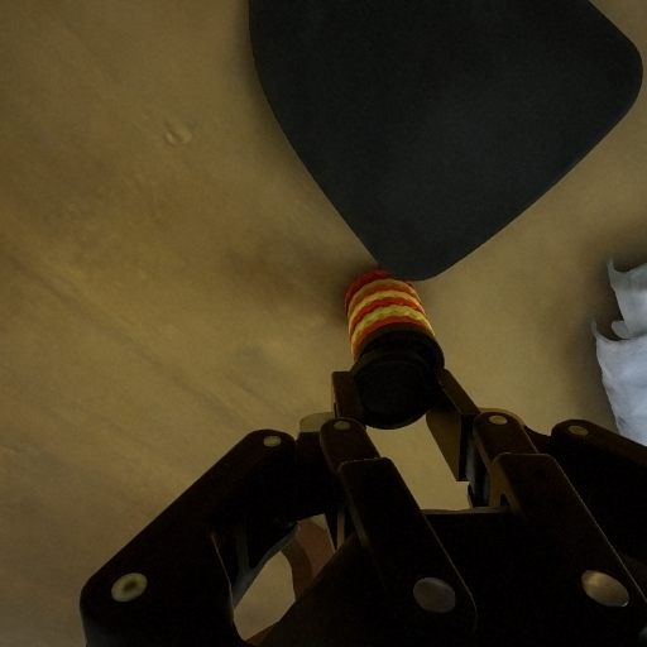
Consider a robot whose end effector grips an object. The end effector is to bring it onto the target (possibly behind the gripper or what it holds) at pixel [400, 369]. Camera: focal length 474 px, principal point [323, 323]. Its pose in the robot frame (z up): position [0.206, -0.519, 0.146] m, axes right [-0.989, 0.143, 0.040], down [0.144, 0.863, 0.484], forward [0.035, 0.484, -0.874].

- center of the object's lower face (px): [388, 384]
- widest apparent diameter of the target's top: 91 px
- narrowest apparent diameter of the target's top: 73 px
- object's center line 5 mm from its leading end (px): [391, 391]
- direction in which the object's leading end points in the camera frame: [-0.06, -0.42, 0.90]
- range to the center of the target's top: 17.3 cm
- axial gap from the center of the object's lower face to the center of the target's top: 2 mm
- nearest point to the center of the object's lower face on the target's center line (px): [401, 372]
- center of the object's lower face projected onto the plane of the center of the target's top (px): [387, 380]
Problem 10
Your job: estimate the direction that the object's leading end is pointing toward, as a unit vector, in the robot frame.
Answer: [0.03, 0.06, -1.00]
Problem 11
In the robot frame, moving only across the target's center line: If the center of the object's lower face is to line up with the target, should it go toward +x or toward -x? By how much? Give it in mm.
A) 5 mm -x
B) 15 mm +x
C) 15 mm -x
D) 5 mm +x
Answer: A
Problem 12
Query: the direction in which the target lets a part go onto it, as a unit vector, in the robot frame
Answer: [0.00, 0.00, -1.00]
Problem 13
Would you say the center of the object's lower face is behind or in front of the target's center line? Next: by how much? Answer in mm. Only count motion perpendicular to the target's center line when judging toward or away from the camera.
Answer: 3 mm behind
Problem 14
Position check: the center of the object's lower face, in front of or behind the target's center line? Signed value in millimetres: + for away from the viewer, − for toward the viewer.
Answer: 3
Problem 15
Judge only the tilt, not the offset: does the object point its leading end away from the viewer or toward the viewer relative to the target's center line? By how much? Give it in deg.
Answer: 3° away
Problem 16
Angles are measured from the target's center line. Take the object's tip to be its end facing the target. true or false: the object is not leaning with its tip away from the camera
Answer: false
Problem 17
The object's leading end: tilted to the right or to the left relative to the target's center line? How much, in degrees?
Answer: 2° left
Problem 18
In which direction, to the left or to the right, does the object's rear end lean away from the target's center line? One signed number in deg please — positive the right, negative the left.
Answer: 2
